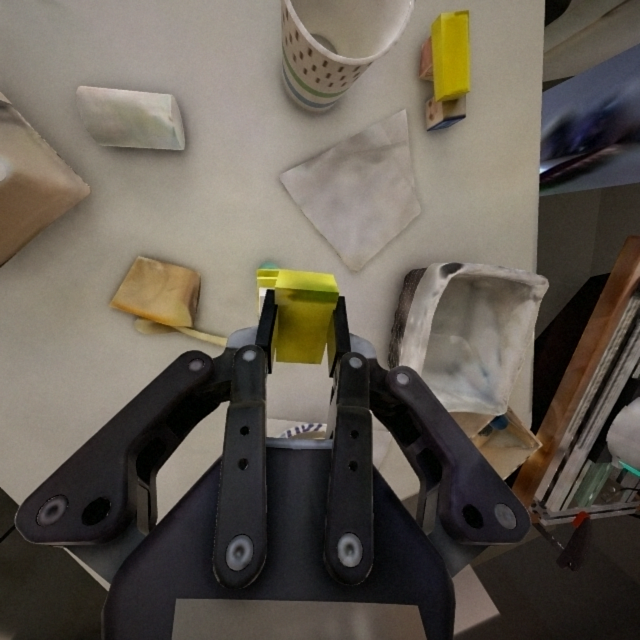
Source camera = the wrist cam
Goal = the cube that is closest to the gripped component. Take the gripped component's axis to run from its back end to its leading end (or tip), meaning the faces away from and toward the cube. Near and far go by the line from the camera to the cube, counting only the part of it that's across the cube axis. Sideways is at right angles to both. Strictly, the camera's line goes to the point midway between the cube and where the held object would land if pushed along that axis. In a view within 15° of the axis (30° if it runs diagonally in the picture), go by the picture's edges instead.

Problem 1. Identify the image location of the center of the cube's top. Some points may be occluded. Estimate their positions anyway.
[281, 318]
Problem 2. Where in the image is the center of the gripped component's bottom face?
[302, 320]
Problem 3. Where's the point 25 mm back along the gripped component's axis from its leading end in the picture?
[302, 342]
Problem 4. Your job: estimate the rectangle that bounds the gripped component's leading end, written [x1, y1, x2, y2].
[275, 269, 333, 363]
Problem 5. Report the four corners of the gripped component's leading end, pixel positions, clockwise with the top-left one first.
[279, 269], [333, 274], [321, 363], [275, 361]
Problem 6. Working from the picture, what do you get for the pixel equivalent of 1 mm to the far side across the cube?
1.5
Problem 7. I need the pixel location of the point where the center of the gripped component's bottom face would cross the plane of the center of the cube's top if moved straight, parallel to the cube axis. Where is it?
[298, 313]
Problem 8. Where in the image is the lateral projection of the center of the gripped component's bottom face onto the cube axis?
[284, 326]
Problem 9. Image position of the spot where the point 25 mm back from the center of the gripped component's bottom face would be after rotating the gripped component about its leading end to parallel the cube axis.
[310, 335]
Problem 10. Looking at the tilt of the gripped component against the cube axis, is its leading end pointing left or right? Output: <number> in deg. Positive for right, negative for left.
+12
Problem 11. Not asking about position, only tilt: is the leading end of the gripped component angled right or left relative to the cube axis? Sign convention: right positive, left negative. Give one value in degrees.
+12
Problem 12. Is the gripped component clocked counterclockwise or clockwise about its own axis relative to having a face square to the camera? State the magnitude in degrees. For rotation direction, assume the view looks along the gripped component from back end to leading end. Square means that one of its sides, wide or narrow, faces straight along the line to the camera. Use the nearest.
clockwise, 4°
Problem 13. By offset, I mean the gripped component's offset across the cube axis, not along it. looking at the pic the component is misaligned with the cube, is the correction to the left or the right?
to the left
